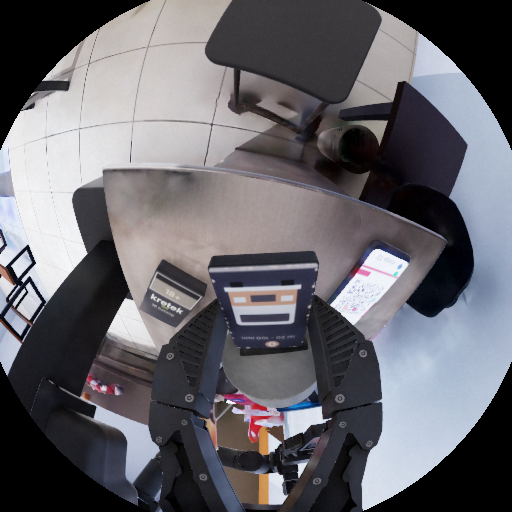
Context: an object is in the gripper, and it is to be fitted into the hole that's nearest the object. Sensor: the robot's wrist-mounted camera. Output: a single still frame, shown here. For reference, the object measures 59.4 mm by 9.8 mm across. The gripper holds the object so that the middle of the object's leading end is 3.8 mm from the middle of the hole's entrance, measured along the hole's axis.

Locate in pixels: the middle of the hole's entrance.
(273,348)
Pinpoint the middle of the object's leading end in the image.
(269,343)
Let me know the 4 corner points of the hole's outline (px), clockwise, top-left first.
(240,345), (306,338), (308,349), (239,356)
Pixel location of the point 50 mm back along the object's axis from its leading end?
(266,311)
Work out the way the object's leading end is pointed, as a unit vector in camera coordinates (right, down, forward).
[0.09, 0.80, 0.60]
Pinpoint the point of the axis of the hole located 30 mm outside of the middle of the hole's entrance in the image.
(269,331)
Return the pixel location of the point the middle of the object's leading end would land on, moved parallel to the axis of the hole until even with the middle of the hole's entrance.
(269,345)
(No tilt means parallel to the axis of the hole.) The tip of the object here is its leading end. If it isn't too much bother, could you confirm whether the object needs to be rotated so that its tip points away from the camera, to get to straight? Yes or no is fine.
No
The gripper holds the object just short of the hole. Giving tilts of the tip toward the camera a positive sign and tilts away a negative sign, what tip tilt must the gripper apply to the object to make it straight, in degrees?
+2°
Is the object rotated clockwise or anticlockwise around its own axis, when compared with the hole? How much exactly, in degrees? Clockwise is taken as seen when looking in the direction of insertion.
Clockwise, 1°
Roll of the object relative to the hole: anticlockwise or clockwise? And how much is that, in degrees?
Clockwise, 1°
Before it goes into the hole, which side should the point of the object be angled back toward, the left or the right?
It should be angled back toward the right.
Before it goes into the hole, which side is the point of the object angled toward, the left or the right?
It's angled toward the left.
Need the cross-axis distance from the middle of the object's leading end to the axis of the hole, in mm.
4.5 mm
